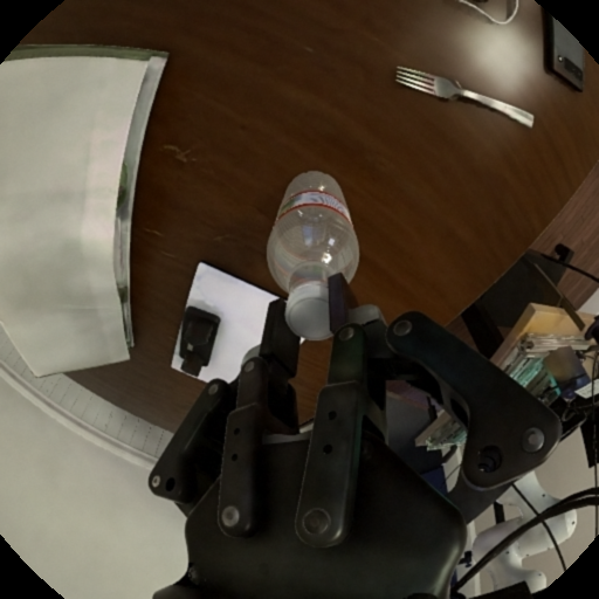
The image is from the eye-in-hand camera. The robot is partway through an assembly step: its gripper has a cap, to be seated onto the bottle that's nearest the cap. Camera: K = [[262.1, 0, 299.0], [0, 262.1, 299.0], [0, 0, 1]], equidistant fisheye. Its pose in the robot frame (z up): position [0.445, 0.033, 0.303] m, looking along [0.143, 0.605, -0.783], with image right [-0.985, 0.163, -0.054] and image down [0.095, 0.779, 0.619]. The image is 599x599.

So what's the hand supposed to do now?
Tilt the cap's tail end 3.5° to the right and 6.1° further from the camera, pivoting on its leading end. Shift the cap 2.0 mm to the left. Then guide it straight on.

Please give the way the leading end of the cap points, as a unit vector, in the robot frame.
[-0.04, 0.11, -0.99]

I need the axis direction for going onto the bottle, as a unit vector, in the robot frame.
[0.00, 0.00, -1.00]

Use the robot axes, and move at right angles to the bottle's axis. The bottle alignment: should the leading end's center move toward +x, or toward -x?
+x
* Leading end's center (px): x=315, y=305
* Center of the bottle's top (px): x=311, y=296
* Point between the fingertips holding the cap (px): x=314, y=300
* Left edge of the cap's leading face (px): x=287, y=304
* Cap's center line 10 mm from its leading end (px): x=314, y=317
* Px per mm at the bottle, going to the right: 1.9
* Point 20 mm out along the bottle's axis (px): x=311, y=322
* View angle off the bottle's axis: 37.6°
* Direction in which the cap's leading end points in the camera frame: [0.12, -0.53, 0.84]
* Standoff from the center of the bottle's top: 8.0 mm
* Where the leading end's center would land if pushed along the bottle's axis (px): x=315, y=296
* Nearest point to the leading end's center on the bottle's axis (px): x=311, y=306
